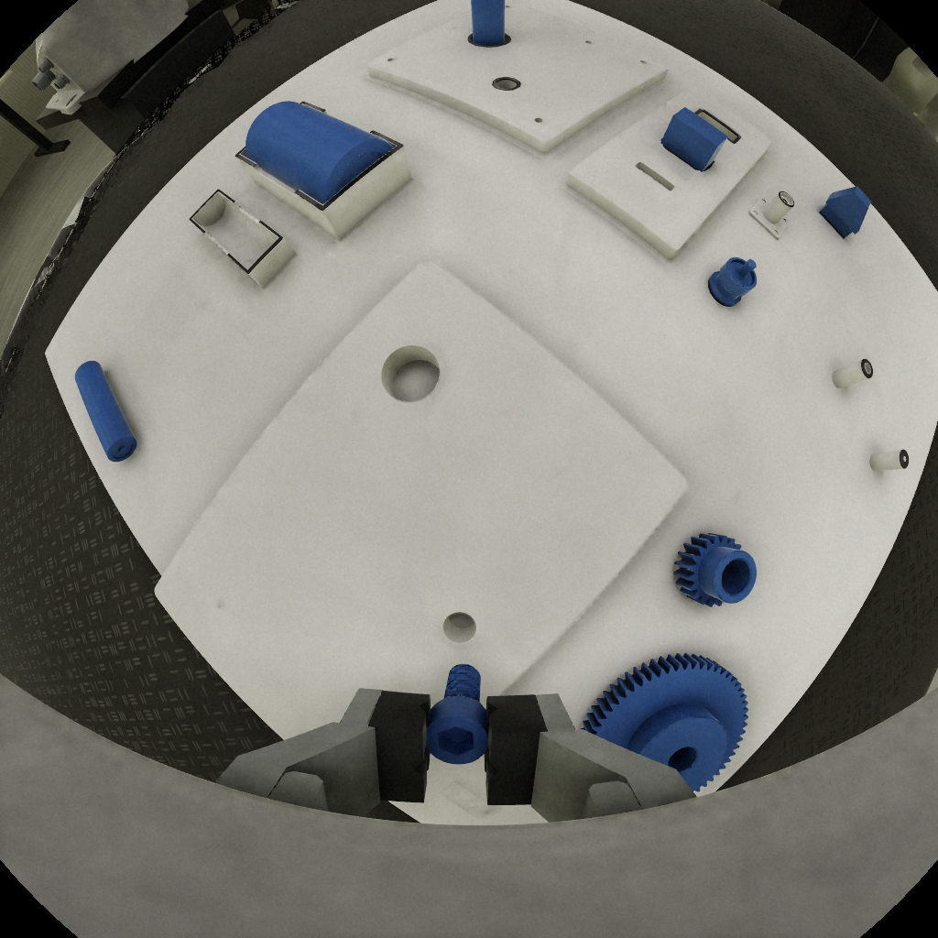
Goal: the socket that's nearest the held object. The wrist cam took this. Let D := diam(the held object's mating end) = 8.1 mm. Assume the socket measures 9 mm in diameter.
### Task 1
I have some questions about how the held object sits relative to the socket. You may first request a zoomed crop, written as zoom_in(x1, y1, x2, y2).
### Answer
zoom_in(370, 580, 560, 770)
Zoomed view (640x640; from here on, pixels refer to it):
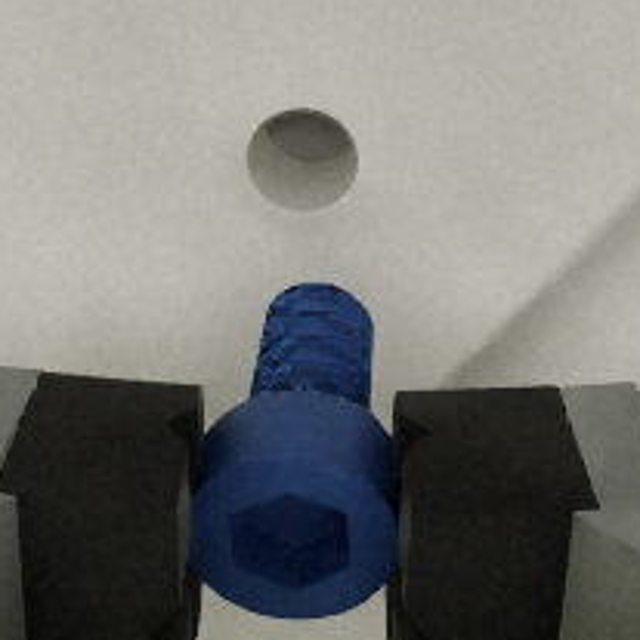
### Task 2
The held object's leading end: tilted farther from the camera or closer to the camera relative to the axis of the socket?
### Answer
Closer
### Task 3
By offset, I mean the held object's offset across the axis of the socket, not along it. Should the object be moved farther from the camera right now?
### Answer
No
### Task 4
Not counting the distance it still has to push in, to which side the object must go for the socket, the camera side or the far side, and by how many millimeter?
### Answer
To the camera side, 8.5 mm.
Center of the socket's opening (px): (302,161)
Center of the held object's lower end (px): (319,327)
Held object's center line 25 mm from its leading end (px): (294,514)
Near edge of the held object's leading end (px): (328,280)
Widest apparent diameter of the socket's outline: 110 px
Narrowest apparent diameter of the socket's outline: 100 px
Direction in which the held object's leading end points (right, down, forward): [0.05, 0.01, 1.00]
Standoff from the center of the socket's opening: 14.1 mm
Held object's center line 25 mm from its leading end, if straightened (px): (295,494)
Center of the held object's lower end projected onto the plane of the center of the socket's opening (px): (328,259)
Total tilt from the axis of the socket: 3 degrees
